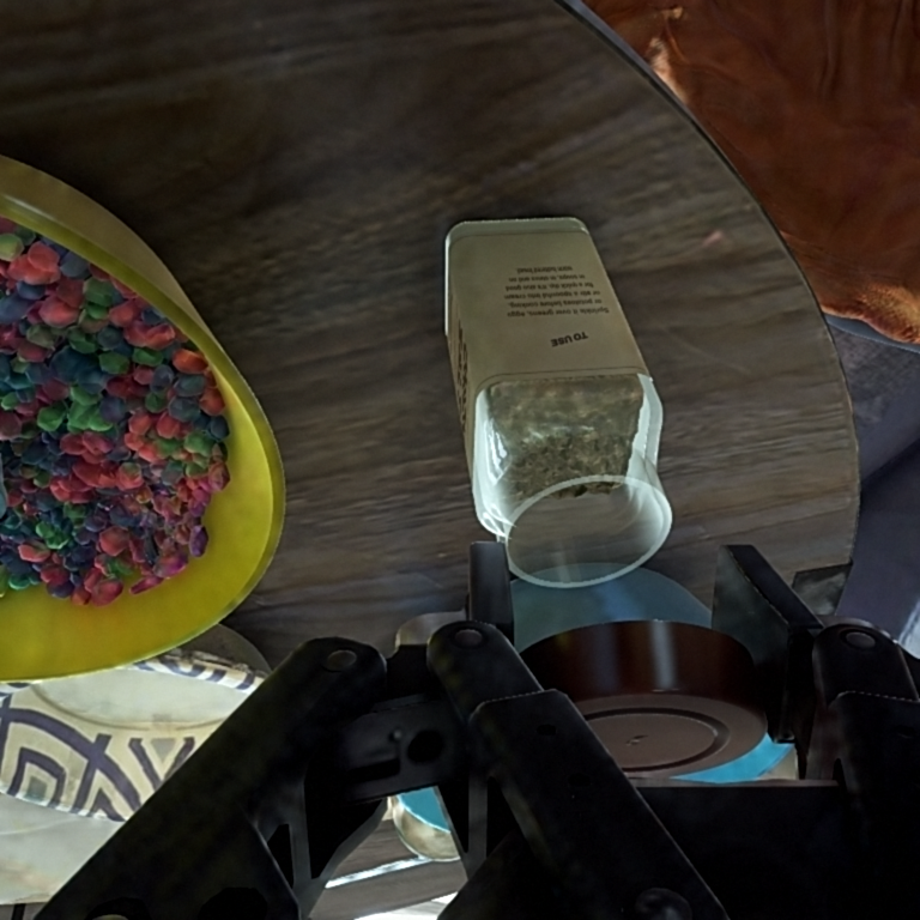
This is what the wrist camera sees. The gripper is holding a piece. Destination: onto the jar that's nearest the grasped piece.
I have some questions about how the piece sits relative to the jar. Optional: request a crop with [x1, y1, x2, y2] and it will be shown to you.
[260, 280, 800, 820]
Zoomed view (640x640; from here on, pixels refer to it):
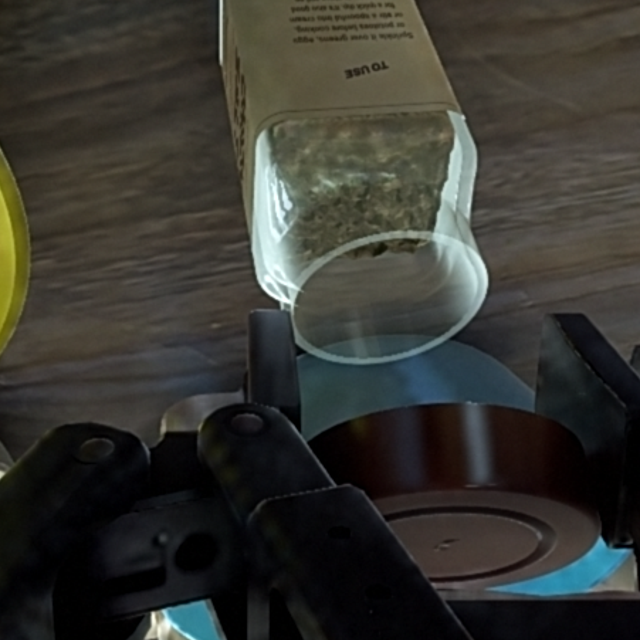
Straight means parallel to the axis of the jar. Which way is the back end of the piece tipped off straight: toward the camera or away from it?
The back end is tipped away from the camera.
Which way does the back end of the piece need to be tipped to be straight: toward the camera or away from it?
The back end needs to be tipped toward the camera.
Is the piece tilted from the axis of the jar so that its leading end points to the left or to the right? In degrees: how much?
9° right
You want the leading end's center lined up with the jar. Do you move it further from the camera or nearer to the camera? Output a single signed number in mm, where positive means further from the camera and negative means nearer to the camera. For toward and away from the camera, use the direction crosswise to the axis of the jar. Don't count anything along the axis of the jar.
6.1
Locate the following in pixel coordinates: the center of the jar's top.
[385, 302]
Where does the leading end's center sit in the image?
[434, 467]
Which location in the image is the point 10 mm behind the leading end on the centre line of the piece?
[442, 531]
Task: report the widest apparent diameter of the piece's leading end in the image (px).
294
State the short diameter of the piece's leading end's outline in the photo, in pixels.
117
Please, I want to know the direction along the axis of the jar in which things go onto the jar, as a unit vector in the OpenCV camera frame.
[-0.11, -0.71, 0.70]
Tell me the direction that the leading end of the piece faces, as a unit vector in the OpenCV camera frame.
[0.01, -0.79, 0.62]
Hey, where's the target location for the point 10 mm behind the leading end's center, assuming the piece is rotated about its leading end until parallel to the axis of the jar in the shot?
[451, 528]
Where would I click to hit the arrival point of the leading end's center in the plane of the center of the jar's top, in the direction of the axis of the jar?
[381, 281]
